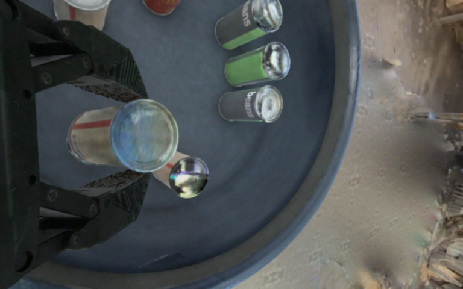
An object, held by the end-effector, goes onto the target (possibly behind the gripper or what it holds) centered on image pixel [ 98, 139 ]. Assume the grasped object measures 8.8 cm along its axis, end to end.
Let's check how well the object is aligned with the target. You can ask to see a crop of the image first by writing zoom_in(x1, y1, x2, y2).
zoom_in(30, 70, 180, 220)
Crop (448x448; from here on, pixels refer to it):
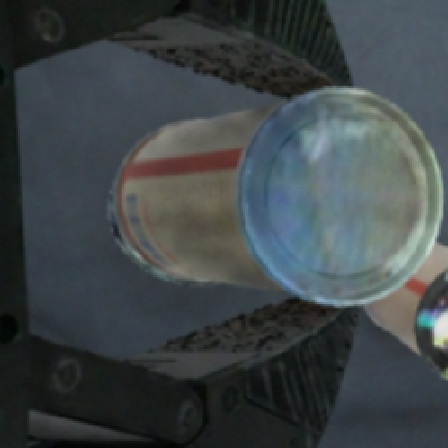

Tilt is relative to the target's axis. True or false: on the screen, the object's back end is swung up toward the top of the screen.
True

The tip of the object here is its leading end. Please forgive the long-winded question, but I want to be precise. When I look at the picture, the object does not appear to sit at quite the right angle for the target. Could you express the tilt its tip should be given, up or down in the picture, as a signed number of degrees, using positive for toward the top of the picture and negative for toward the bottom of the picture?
+4°

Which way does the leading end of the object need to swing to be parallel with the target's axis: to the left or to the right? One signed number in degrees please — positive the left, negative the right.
-16

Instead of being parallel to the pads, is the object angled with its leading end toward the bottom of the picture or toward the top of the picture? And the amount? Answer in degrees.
0 deg

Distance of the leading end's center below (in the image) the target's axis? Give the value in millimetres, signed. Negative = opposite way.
-3

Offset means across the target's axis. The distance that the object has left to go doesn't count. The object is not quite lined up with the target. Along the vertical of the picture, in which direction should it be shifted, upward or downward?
Downward
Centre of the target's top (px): [203, 208]
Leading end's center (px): [207, 200]
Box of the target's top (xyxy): [108, 130, 288, 285]
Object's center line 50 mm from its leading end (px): [280, 198]
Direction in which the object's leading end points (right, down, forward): [-0.76, -0.01, 0.65]
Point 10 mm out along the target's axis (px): [205, 211]

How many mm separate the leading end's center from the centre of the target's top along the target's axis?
Unclear when looking along the axis: roughly 0 to 23 mm. A look from the side would settle it.
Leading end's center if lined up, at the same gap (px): [205, 211]
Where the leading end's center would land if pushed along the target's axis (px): [205, 198]
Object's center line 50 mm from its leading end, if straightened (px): [222, 215]
